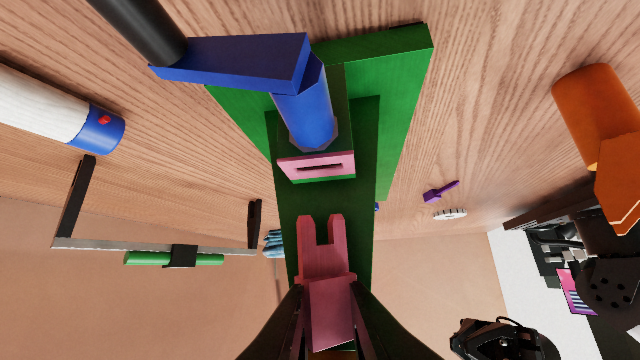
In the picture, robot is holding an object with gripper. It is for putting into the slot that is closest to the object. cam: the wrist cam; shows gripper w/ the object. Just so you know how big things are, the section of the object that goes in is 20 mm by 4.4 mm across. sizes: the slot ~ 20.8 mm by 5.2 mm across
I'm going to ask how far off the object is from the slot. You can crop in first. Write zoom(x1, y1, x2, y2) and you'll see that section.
zoom(170, 90, 440, 360)
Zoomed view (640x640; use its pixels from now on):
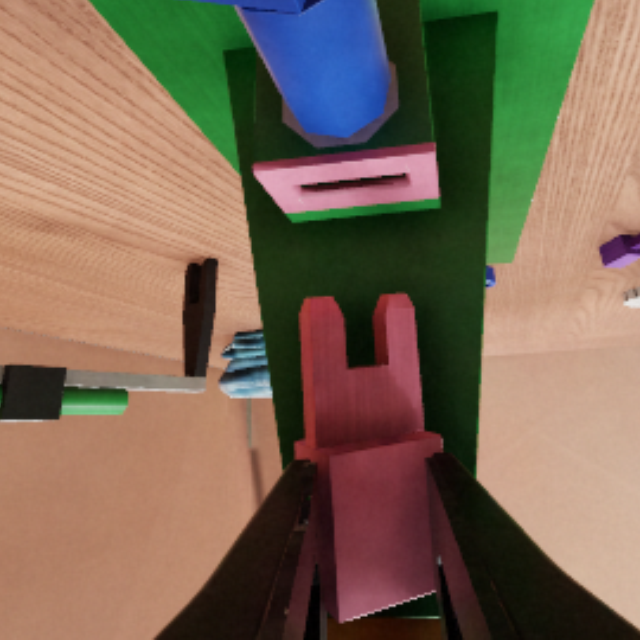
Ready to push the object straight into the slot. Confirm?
Not yet. Tilt the object's back end 10° closer to the camera, pivoting on its leading end. Turn it 36° counterclockwise, as seen from its back end. Shift the object 1.7 mm farther from the camera. Then slide it straight in.
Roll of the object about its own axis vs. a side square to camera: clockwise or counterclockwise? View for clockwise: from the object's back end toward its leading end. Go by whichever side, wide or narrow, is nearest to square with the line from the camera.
Clockwise
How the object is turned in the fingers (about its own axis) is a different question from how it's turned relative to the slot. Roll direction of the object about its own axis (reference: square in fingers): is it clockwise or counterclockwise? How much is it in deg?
28° clockwise
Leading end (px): (357, 295)
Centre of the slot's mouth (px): (351, 186)
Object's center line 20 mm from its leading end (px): (365, 418)
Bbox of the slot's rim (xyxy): [293, 174, 408, 197]
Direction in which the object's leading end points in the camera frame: [-0.07, -0.98, 0.19]
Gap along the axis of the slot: 21.1 mm
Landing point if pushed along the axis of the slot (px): (352, 182)
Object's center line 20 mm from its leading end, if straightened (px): (362, 420)
